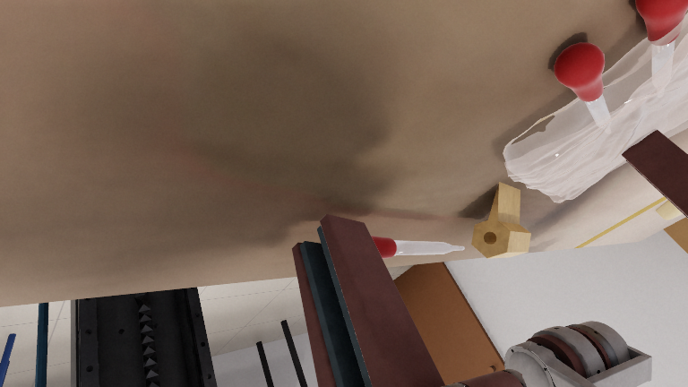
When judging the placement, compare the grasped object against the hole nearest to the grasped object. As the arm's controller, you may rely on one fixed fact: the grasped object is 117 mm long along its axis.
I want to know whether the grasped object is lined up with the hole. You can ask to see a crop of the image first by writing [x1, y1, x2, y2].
[430, 190, 530, 290]
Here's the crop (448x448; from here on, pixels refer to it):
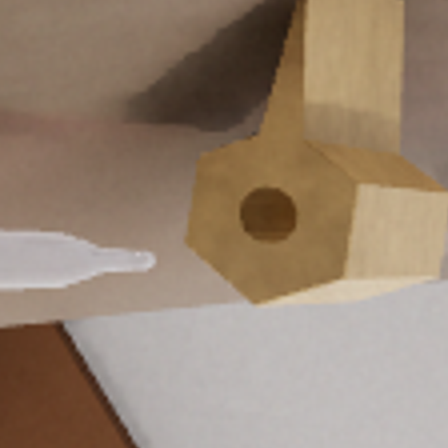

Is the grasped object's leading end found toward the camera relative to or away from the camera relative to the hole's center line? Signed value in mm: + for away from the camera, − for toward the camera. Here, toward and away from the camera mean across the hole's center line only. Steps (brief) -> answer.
Leading end at (146, 260), hole at (268, 215)
Gap along the axis ≈ 1.4 mm
Pushed straight in, it lands at (150, 260)
Its miss has a component of 118.9 px away from the camera
Scale that way ≈ 7.19 px/mm
Offset = 118.9 / 7.19 = 16.5 mm
Final answer: +16.5

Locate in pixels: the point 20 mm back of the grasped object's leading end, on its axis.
(80, 259)

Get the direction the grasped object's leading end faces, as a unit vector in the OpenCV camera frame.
[0.68, 0.12, 0.72]

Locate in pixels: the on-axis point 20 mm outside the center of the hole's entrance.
(208, 211)

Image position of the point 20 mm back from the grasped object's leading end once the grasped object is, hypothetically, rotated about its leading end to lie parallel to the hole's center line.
(80, 260)

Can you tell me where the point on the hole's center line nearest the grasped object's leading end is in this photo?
(264, 214)
